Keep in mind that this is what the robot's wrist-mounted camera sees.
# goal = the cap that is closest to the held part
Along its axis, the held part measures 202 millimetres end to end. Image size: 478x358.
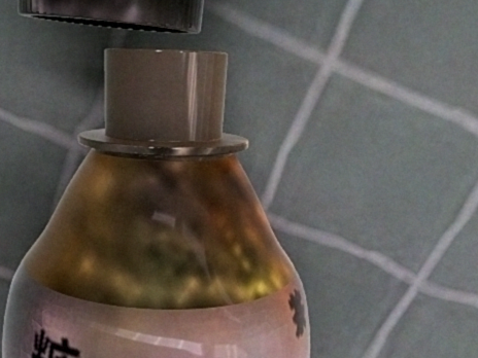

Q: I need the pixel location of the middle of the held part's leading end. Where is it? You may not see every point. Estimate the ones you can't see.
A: (166, 50)
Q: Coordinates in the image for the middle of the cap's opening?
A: (110, 24)
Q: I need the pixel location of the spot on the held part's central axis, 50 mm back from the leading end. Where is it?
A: (158, 307)
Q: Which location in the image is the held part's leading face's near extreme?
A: (169, 49)
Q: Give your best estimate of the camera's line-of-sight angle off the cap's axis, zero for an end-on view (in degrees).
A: 88.2°
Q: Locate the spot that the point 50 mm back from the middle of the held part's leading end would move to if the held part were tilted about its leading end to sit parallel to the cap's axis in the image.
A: (145, 304)
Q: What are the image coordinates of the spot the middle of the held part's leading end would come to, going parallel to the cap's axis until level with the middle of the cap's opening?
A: (168, 29)
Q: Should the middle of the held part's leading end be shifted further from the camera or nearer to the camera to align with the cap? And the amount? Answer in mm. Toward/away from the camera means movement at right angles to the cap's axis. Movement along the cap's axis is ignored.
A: Can't tell exactly from this view: somewhere between 4.0 mm nearer and 9.0 mm further. I'd look again from closer, or from another side.
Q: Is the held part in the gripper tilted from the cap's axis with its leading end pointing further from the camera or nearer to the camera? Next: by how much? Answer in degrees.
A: Further, 1.6°
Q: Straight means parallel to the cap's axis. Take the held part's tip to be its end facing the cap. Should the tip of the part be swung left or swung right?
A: It should be swung right.
